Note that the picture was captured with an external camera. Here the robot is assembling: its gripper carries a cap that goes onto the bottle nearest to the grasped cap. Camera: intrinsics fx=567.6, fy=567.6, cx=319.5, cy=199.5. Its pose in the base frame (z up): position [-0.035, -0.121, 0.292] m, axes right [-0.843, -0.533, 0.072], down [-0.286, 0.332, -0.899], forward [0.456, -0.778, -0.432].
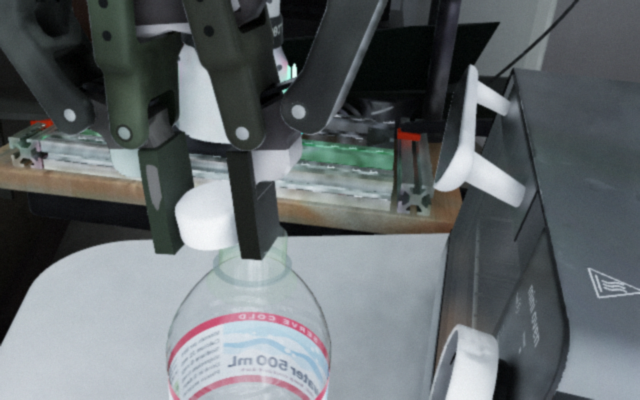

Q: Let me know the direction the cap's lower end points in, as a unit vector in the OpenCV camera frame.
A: [0.10, 0.84, 0.53]
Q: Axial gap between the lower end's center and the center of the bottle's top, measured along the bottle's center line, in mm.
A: 12 mm
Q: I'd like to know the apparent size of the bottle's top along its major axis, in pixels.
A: 78 px
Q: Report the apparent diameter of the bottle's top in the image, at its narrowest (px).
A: 41 px
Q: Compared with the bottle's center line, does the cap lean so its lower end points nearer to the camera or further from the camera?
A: Further
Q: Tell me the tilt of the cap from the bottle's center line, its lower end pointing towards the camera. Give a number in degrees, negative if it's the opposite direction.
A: -5.5
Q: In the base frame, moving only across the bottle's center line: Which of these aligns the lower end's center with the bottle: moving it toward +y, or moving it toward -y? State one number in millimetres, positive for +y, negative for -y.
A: -4
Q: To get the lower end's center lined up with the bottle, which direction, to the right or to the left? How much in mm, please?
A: Right, 12 mm
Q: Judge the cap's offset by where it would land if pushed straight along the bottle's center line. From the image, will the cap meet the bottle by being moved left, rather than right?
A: No
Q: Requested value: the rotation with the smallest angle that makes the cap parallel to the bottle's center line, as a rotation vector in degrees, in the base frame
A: [11, -5, 0]
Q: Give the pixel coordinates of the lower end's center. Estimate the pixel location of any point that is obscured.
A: [219, 226]
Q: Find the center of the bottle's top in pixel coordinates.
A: [252, 262]
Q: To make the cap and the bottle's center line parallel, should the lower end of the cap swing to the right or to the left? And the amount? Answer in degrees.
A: Left, 10.8°
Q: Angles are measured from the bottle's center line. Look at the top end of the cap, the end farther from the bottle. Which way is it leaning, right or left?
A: Left
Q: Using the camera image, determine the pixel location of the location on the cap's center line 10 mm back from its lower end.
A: [213, 202]
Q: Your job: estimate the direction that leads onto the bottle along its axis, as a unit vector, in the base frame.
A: [0.00, 0.00, -1.00]
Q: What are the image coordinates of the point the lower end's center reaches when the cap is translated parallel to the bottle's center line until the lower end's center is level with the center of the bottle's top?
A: [219, 255]
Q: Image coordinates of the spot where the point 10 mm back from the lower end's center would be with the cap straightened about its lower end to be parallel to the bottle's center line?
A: [219, 200]
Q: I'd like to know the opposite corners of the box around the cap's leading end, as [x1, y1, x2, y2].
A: [180, 205, 257, 250]
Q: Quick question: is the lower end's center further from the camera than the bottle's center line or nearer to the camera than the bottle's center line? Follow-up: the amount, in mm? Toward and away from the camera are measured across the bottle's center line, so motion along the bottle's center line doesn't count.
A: Further, 5 mm
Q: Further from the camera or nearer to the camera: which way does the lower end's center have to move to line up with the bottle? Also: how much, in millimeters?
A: Nearer, 5 mm
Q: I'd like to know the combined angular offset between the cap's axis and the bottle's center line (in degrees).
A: 12.1°
